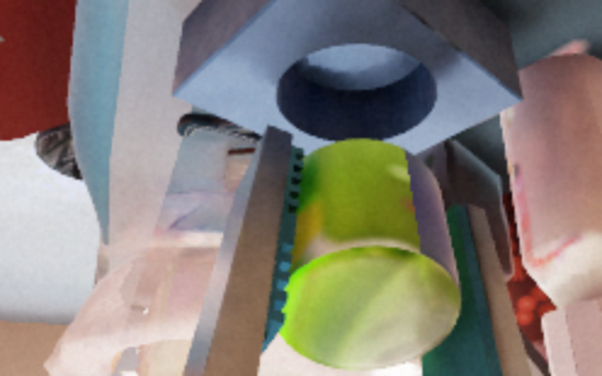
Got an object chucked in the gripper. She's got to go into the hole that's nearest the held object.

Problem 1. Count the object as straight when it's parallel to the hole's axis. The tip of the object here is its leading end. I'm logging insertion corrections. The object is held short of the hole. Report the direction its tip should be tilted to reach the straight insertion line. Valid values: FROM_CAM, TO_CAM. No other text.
TO_CAM
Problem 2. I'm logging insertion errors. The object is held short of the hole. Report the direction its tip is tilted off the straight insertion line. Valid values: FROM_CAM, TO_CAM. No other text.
FROM_CAM
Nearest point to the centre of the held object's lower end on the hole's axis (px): (359, 206)
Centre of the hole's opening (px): (356, 100)
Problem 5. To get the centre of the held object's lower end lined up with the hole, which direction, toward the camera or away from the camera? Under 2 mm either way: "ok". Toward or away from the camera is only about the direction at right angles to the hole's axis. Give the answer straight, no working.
ok
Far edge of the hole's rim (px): (357, 143)
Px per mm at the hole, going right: 3.7
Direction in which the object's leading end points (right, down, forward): [-0.06, -0.59, 0.80]
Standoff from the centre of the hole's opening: 32 mm
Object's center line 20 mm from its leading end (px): (363, 265)
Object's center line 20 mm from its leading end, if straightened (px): (360, 287)
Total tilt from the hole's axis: 27°
